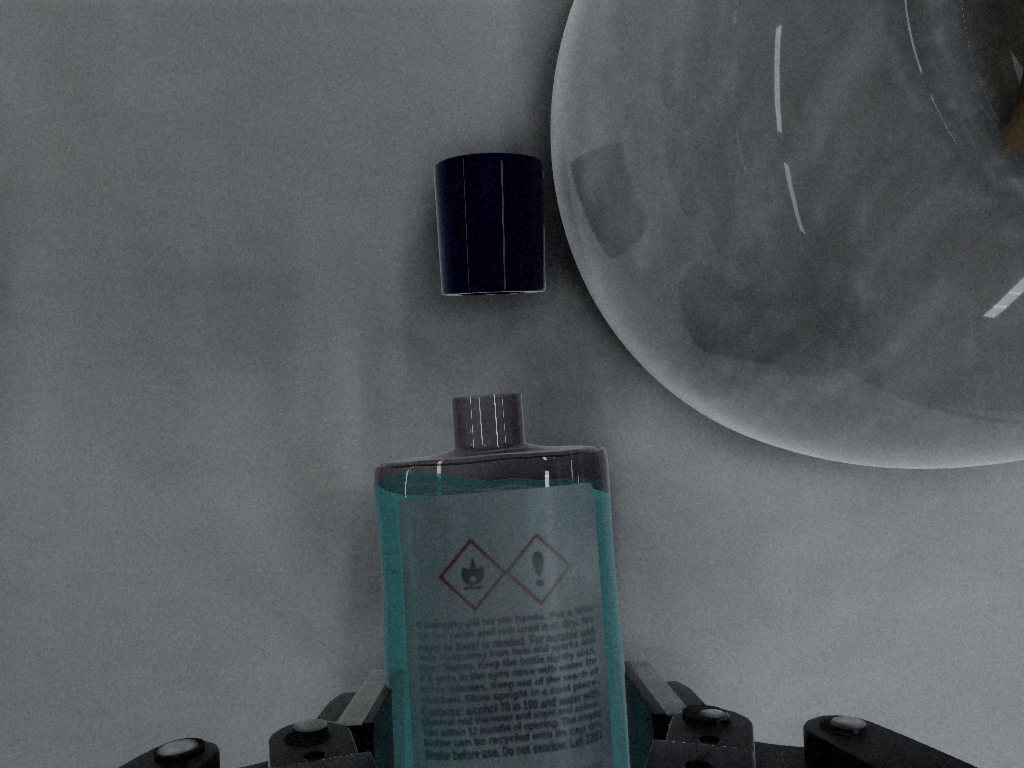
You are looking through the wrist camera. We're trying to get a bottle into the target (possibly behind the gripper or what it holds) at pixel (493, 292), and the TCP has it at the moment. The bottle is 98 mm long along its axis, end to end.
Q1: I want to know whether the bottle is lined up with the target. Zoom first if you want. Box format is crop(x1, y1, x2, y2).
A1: crop(190, 160, 740, 710)
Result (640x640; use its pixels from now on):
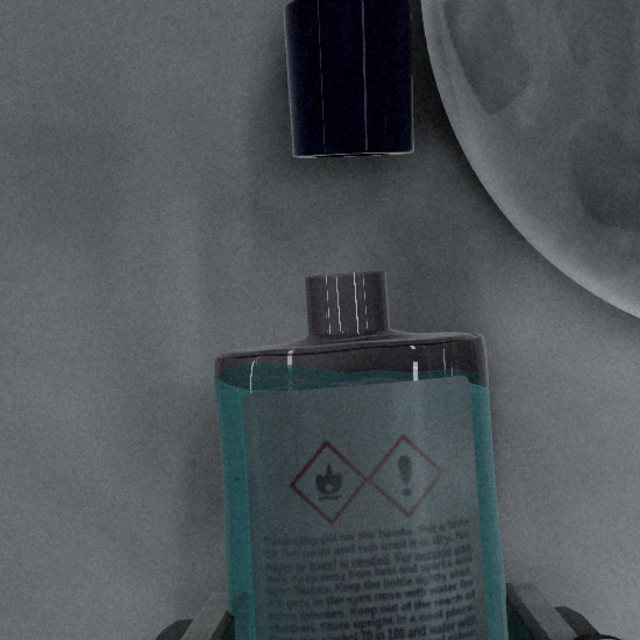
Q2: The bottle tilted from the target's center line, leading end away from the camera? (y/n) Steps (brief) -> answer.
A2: Leading end at (344, 274)
50 mm back along its center line: (365, 551)
If it were straight, that would be at (360, 537)
The difference has a component of 17.9 px towards the camera
At about 2.43 px/mm, that's 17.9 / 2.43 = 7.4 mm
Its tail end leans asin(7.4 / 50) = 9° that way, so its leading end points away from the camera
Answer: yes
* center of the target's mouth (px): (353, 154)
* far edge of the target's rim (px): (353, 155)
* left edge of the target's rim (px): (311, 156)
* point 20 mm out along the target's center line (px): (359, 262)
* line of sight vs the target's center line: 88°
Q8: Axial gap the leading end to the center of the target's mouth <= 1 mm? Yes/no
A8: no
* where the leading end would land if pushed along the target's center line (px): (337, 154)
